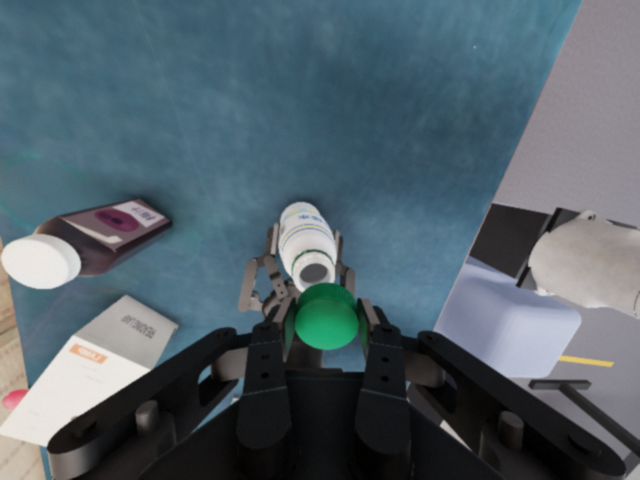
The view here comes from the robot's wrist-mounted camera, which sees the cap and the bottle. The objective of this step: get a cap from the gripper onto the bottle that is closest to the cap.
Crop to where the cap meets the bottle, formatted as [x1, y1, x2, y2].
[250, 240, 370, 360]
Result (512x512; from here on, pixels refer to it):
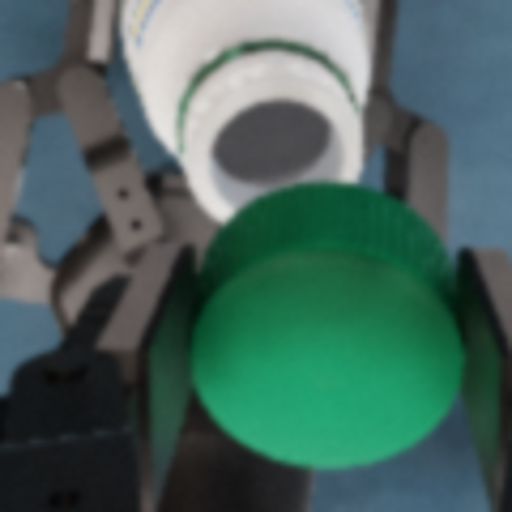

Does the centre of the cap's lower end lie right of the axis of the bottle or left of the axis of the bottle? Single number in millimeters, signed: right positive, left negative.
2.5

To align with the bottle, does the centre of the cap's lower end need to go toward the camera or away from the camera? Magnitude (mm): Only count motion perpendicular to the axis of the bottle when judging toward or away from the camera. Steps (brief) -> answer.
Leading end at (326,292), bottle at (277,161)
Gap along the axis ≈ 33.7 mm
Pushed straight on, it lands at (297,187)
Its miss has a component of 30.6 px away from the camera
Scale that way ≈ 4.52 px/mm
Offset = 30.6 / 4.52 = 6.8 mm
Answer: 6.8 mm toward

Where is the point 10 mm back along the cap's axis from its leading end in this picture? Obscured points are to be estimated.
(326,333)

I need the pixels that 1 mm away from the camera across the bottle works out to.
4.6

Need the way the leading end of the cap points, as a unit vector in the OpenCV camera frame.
[0.03, -0.35, 0.94]

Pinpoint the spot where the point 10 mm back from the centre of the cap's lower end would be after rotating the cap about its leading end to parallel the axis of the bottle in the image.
(337,331)
